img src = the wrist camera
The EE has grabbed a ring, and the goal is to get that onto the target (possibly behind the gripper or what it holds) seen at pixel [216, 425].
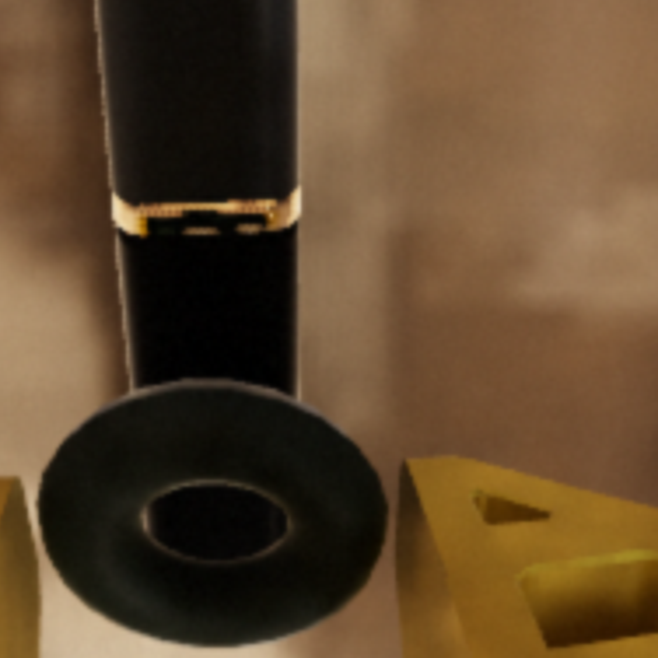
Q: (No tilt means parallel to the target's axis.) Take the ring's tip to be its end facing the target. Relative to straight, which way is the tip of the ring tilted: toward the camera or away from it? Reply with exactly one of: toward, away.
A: away
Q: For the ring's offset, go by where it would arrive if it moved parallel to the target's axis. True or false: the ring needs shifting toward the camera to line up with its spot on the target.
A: False
